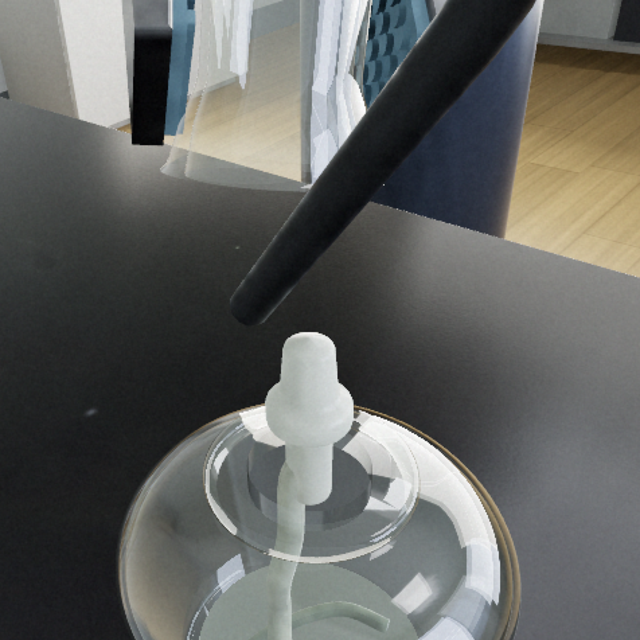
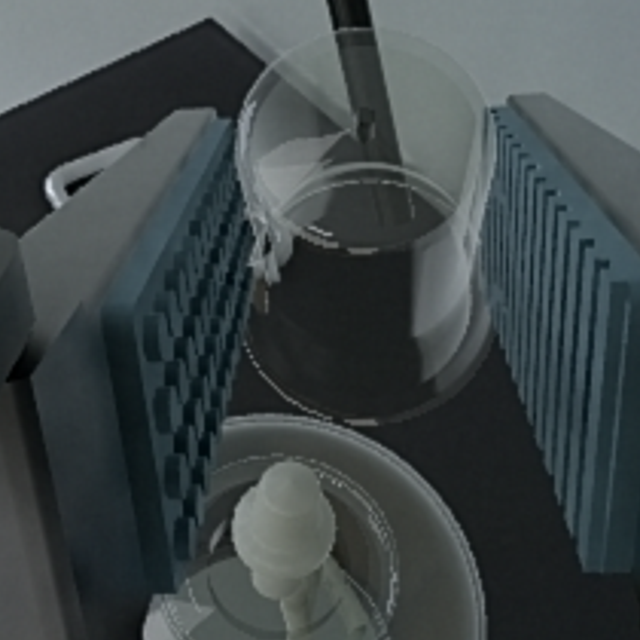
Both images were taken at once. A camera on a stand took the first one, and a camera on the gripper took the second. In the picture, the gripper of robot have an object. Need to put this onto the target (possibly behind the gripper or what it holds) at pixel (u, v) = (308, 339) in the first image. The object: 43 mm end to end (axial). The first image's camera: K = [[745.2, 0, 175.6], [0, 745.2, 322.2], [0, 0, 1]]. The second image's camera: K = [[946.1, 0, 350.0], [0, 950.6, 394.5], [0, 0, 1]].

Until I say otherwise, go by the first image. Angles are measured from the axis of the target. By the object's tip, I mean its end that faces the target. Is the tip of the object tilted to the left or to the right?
The tip is tilted to the left.

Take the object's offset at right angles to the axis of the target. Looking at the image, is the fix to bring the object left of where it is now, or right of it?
The fix is to bring it right.

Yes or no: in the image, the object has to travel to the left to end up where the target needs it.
No

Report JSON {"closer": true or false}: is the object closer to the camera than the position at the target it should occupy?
{"closer": true}

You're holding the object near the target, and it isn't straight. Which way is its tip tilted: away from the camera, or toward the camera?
toward

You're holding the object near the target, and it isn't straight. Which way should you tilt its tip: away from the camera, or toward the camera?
away
